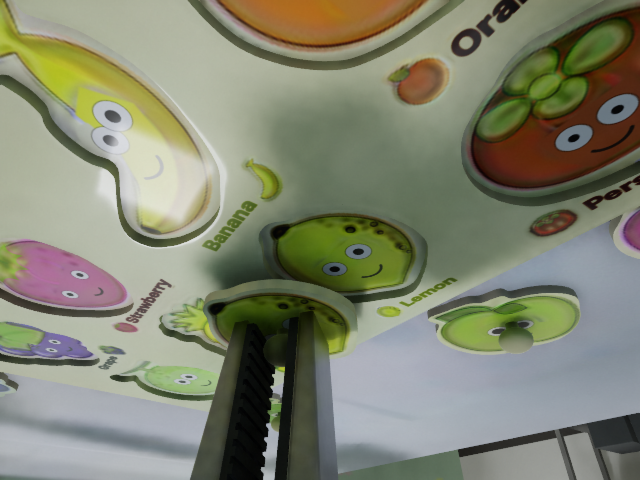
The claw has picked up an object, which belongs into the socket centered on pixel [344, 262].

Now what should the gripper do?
Tilt the object's back end 4 degrees away from the viewer, pivoting on its leading end. Move the object 0.0191 m to the right and 0.0231 m toward the viewer. Then push it straight in.
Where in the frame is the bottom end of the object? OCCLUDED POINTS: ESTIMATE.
x=284, y=322
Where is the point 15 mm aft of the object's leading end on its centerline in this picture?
x=281, y=363
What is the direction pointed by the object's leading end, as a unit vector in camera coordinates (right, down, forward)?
[0.00, -0.75, 0.66]
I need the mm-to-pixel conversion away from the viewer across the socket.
1.8
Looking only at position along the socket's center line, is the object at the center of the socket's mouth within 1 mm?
no
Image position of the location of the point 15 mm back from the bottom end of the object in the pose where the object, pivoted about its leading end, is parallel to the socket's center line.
x=281, y=365
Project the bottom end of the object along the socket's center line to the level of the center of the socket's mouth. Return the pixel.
x=286, y=297
